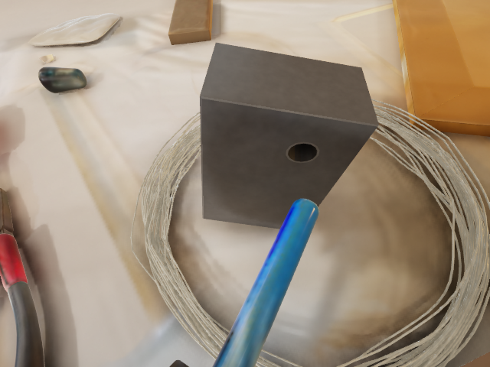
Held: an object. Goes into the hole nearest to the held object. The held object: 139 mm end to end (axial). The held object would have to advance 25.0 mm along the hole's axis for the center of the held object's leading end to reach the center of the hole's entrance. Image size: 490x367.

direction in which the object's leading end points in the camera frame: [0.48, -0.75, 0.45]
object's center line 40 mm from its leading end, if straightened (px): (317, 344)
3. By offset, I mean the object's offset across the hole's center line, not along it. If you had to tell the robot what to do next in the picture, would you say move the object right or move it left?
I'd say move it left.
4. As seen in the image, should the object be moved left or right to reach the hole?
Left
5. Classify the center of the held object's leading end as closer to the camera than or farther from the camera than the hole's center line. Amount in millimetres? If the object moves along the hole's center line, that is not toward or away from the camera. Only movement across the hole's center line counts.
closer, 3 mm
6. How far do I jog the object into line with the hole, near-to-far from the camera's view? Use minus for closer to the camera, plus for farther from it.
+3 mm
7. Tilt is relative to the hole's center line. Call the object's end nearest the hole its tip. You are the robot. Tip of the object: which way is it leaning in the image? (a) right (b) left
a
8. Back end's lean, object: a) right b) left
b
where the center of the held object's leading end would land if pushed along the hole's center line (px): (305, 147)
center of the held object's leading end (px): (308, 203)
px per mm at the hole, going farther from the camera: 1.7
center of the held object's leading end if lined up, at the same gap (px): (305, 207)
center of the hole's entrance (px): (302, 153)
